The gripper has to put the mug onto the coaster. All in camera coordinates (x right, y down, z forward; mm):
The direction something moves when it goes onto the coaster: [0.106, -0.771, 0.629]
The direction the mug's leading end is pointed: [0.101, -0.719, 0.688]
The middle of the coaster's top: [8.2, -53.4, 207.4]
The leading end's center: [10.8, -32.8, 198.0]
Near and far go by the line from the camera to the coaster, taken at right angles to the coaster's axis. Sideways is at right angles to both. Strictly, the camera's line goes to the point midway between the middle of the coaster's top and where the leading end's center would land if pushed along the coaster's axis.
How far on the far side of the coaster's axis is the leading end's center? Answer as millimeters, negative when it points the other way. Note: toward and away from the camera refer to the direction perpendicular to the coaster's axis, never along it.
6

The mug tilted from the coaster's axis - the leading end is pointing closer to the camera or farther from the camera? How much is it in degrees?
Farther, 5°

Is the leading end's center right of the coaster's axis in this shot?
Yes
